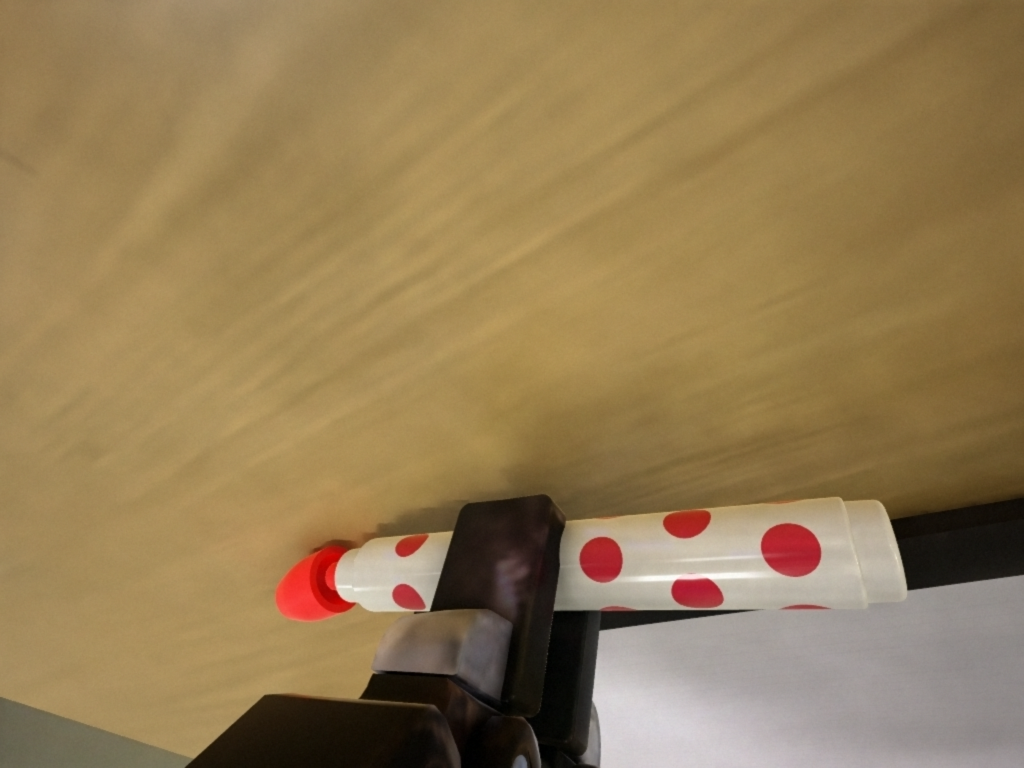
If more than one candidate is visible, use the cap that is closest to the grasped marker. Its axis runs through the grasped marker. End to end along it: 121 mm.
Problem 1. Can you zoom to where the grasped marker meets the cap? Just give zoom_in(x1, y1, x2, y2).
zoom_in(250, 450, 490, 690)
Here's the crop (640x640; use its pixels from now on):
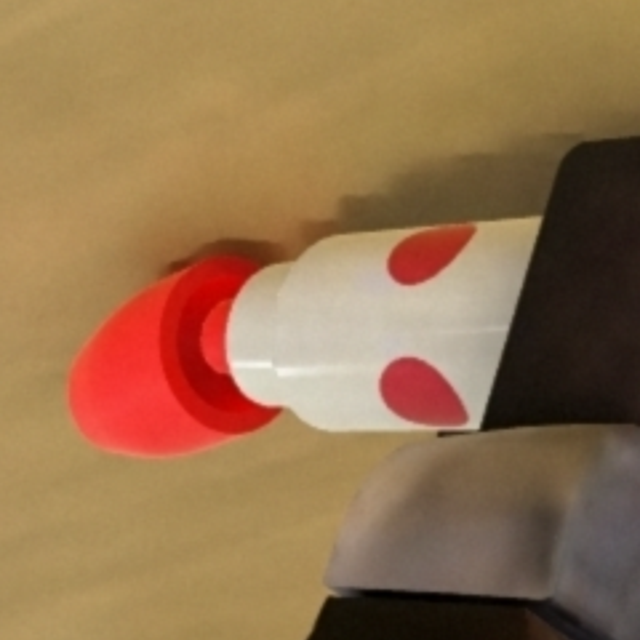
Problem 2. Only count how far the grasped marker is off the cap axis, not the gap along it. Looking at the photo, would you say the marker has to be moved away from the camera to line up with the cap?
Yes
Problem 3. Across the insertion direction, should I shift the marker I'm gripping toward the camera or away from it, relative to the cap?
I should shift it away from the camera.
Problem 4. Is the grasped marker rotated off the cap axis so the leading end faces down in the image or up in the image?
Up
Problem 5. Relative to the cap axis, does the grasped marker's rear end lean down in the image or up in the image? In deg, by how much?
Down, 14.0°
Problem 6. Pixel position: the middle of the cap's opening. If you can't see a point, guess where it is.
(233, 342)
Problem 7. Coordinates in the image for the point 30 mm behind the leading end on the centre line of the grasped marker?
(466, 324)
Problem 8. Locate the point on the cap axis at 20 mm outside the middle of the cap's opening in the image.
(370, 285)
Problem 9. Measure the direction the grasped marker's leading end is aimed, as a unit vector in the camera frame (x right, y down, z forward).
[-0.87, 0.20, 0.46]
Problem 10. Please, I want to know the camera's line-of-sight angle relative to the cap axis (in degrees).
40.0°
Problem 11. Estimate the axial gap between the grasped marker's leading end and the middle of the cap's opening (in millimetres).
3.9 mm
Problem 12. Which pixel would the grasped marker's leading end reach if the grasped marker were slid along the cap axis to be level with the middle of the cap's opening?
(194, 347)
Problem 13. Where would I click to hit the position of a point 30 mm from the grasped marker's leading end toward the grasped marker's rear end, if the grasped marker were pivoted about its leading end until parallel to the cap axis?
(440, 242)
